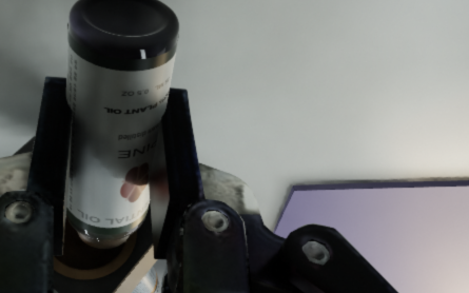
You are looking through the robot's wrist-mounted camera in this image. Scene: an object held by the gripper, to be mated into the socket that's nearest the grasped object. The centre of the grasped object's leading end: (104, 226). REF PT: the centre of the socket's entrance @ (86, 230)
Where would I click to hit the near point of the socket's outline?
(84, 269)

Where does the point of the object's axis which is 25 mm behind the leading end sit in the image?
(110, 165)

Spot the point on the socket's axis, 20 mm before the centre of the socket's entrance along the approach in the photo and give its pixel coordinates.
(87, 199)

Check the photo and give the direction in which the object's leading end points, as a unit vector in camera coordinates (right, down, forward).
[-0.13, 0.76, 0.63]

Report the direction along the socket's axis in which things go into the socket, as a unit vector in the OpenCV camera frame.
[-0.12, 0.58, 0.81]

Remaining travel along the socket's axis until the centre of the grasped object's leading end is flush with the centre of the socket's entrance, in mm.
3.5 mm

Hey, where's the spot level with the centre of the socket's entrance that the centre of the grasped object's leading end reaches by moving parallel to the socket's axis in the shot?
(103, 231)

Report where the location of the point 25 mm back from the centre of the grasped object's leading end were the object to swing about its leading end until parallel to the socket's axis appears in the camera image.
(107, 185)

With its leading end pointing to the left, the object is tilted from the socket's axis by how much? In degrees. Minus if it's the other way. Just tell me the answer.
1

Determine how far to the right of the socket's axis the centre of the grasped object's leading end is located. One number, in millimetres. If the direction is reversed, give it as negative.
5.0

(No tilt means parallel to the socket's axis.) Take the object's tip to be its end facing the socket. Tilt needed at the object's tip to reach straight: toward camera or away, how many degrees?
Away, 15°

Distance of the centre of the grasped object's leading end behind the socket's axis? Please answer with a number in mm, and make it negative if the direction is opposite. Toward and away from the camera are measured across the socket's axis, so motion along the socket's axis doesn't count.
-0.2

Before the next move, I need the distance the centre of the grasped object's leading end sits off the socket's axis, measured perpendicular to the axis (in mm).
5.0
